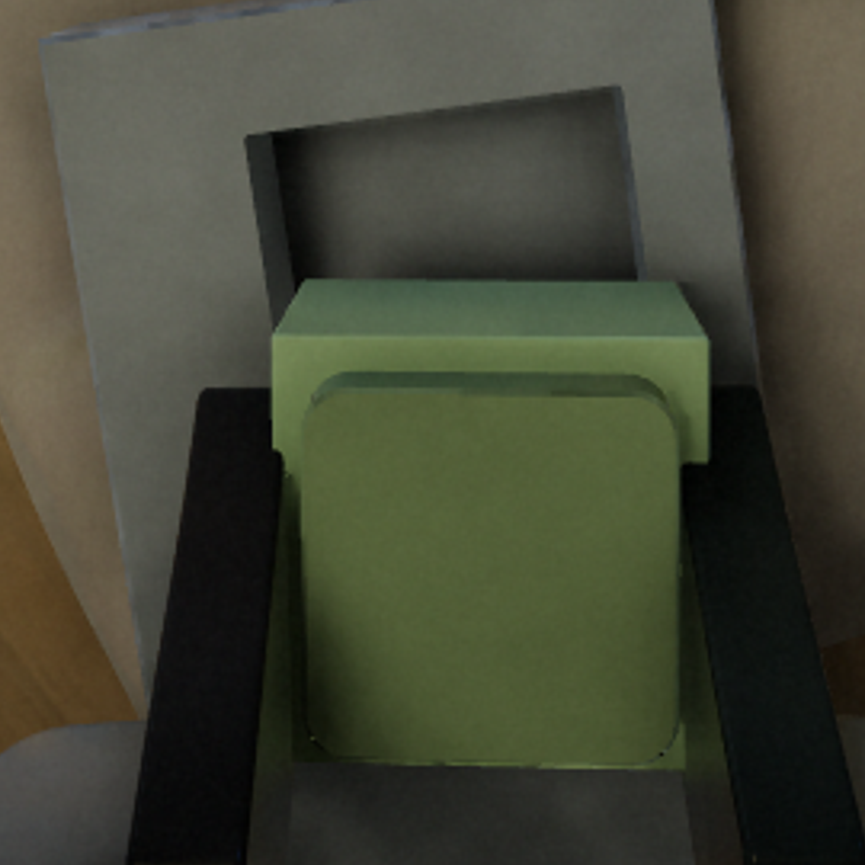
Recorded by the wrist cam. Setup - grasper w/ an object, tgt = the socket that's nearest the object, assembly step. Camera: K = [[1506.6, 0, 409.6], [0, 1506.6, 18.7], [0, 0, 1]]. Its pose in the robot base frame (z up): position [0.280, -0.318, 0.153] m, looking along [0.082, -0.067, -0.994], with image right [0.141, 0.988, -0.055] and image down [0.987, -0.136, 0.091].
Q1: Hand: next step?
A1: Swing the object's back end 3° away from the camera, pivoting on its leading end. Roll it 8° counterclockwise, as seen from its back end. Move the object 3 mm left and 13 mm toward the camera. Then slide it straight in.
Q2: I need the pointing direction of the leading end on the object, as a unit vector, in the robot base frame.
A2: [0.06, -0.01, -1.00]
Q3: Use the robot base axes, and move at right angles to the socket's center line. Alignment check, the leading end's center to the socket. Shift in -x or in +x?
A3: -x
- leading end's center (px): (489, 464)
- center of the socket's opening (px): (457, 296)
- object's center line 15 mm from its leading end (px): (489, 530)
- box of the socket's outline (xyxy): [243, 84, 671, 501]
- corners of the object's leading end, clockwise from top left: (302, 278), (676, 280), (676, 652), (305, 645)
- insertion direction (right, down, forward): [0.06, -0.09, 0.99]
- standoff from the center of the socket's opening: 4 mm
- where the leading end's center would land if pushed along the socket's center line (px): (489, 445)
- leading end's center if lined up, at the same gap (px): (456, 310)
